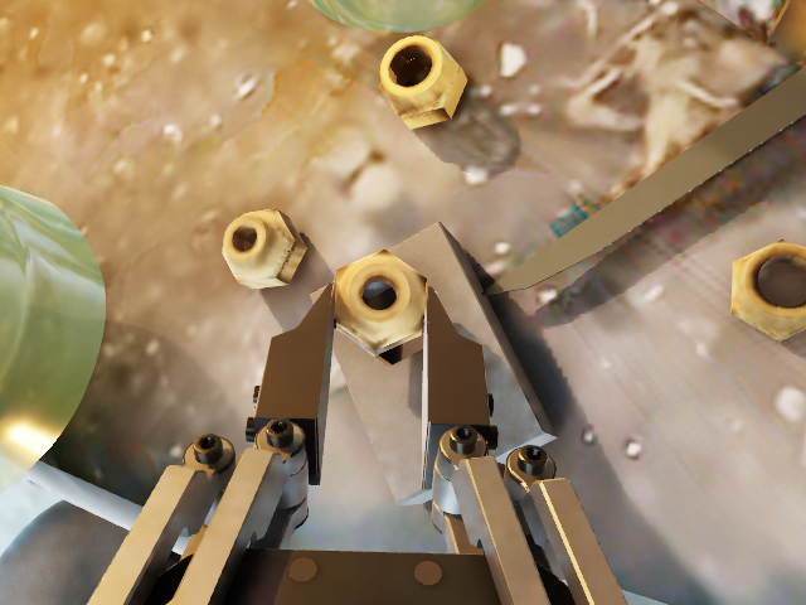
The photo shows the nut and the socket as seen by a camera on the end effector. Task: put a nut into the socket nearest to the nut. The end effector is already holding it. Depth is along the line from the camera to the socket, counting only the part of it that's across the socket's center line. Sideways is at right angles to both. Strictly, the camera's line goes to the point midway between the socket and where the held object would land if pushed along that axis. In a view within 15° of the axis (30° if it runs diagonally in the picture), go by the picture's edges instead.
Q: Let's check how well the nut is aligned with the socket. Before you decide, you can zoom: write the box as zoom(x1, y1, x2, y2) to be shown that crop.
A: zoom(280, 250, 450, 420)
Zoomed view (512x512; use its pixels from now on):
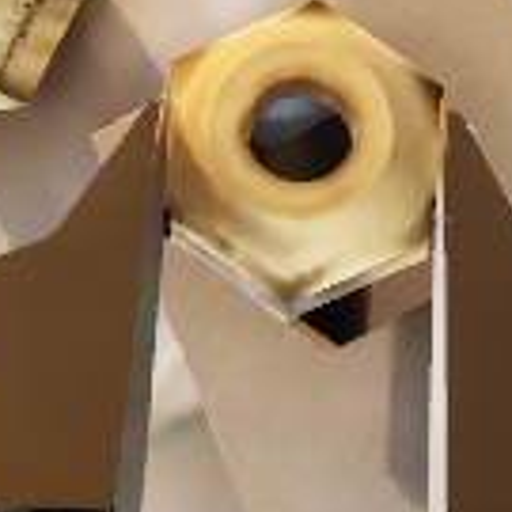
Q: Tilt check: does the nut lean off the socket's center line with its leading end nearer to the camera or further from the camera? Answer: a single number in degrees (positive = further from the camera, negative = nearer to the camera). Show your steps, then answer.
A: Leading end at (300, 173)
10 mm back along its center line: (300, 150)
If it were straight, that would be at (260, 149)
The difference has a component of 32.0 px nearer to the camera
At about 10.29 px/mm, that's 32.0 / 10.29 = 3.1 mm
Its tail end leans asin(3.1 / 10) = 18° that way, so its leading end points further from the camera
=> 18
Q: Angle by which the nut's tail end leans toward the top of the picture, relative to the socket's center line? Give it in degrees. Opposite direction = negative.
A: 10
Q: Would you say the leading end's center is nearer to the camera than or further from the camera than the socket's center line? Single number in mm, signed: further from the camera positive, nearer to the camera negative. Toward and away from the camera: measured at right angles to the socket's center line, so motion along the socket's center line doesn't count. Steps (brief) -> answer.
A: Leading end at (300, 173), socket at (344, 201)
Gap along the axis ≈ 11.1 mm
Pushed straight in, it lands at (341, 197)
Its miss has a component of 4.4 px further from the camera
Scale that way ≈ 9.52 px/mm
Offset = 4.4 / 9.52 = 0.5 mm
=> 0.5
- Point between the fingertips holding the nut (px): (300, 111)
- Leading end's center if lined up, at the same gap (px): (303, 177)
